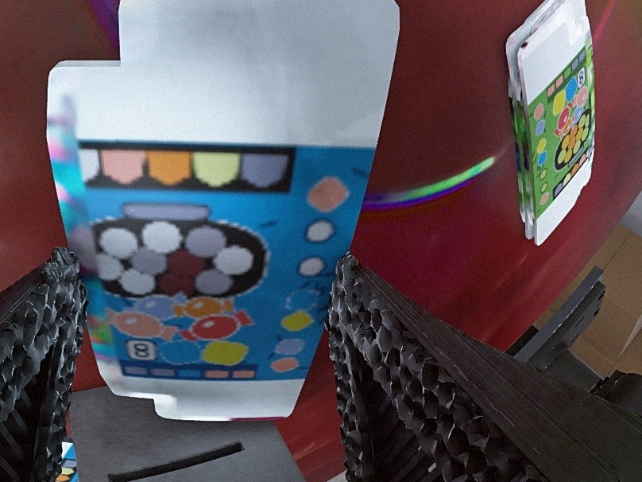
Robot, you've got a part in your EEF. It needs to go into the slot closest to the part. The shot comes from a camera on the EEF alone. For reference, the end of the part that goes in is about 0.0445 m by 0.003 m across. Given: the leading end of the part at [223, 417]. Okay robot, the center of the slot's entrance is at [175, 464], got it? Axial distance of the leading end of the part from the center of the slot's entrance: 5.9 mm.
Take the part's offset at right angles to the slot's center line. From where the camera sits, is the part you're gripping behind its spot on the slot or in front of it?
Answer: Behind
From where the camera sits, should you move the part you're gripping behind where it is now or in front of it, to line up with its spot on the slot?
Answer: In front
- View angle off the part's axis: 26°
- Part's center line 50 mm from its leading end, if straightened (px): [208, 324]
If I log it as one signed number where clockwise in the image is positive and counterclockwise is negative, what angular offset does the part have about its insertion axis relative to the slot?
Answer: 18°
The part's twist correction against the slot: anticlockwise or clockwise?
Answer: The twist correction is anticlockwise.
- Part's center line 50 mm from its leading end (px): [233, 335]
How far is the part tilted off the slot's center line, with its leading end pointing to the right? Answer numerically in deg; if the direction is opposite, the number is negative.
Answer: -6
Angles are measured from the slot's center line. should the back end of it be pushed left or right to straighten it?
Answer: left
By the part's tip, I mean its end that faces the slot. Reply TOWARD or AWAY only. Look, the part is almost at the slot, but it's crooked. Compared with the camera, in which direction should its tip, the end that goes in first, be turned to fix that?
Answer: TOWARD
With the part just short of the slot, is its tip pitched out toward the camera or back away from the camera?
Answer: Back away from the camera
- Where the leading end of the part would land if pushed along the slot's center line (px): [225, 424]
